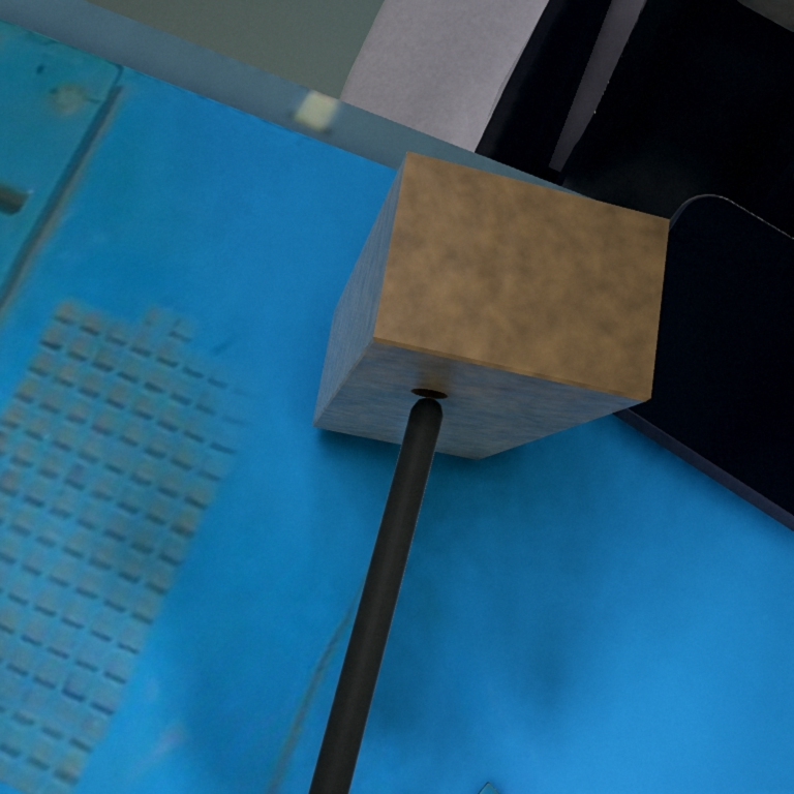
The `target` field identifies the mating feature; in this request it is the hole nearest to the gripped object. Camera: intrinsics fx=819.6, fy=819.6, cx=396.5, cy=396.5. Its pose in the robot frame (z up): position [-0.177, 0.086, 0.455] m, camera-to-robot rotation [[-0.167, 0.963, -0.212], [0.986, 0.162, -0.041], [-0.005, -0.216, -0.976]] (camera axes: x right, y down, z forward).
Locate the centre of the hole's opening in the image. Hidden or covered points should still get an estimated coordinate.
[429, 393]

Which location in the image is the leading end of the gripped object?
[430, 399]

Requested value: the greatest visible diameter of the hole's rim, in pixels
38 px

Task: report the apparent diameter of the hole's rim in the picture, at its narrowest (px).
8 px

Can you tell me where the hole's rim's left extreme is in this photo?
[410, 390]

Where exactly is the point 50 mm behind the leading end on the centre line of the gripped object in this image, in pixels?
[362, 663]

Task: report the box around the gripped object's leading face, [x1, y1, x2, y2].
[417, 393, 443, 405]

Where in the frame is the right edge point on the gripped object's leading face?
[443, 402]

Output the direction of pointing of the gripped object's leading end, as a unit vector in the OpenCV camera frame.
[0.25, -0.90, 0.37]

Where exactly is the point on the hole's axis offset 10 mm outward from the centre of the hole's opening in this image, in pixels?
[420, 445]

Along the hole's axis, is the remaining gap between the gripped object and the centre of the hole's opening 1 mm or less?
yes

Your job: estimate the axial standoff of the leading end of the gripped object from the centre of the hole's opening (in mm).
1 mm

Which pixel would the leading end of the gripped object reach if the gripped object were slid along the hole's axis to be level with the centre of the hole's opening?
[431, 396]

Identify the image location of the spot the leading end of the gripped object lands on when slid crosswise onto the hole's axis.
[428, 396]

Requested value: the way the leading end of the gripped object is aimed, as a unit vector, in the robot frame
[-0.98, 0.08, -0.17]

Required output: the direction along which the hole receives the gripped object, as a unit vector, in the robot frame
[-1.00, 0.00, 0.00]

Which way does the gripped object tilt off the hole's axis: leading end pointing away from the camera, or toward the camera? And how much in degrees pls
away, 10°

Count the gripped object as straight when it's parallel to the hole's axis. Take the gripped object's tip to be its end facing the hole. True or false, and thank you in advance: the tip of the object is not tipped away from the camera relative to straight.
False

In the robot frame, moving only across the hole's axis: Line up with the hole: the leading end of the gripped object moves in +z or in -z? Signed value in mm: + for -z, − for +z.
-2
